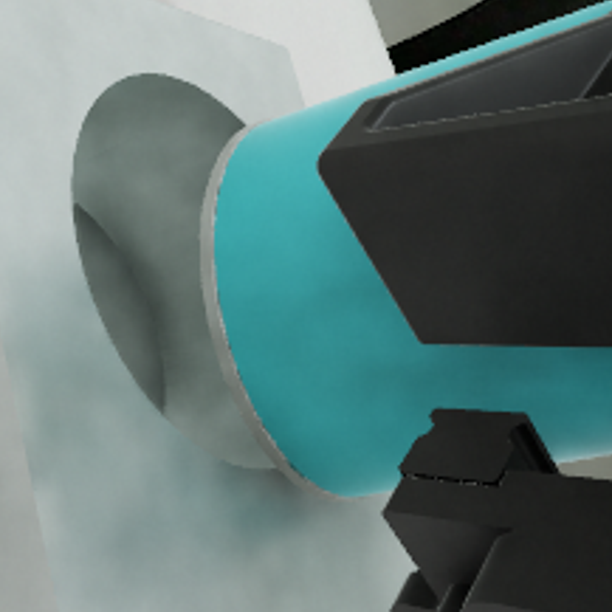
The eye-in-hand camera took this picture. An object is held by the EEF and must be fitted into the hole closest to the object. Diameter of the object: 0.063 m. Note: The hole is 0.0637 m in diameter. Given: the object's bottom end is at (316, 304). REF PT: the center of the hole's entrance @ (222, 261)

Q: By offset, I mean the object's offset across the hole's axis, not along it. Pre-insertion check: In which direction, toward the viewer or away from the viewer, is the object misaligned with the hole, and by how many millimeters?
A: Away from the viewer, 15.9 mm
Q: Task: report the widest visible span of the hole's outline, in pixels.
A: 419 px
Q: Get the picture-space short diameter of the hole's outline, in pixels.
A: 229 px
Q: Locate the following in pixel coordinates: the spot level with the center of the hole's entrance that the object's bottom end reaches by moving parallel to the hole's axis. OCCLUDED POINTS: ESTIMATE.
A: (298, 311)
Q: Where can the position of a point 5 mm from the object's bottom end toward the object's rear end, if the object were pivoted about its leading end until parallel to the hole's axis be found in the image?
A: (341, 294)
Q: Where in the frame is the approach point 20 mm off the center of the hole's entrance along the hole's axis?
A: (327, 215)
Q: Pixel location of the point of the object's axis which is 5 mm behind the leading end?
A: (342, 297)
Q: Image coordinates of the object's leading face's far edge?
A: (391, 267)
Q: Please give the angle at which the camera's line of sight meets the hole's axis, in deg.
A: 58°
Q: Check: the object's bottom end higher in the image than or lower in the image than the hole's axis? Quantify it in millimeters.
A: Lower, 12.0 mm
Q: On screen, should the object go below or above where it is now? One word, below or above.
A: above
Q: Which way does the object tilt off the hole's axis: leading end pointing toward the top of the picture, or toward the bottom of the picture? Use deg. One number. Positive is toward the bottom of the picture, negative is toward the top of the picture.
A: -6
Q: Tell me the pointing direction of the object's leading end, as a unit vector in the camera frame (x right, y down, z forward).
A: [-0.85, 0.28, 0.45]
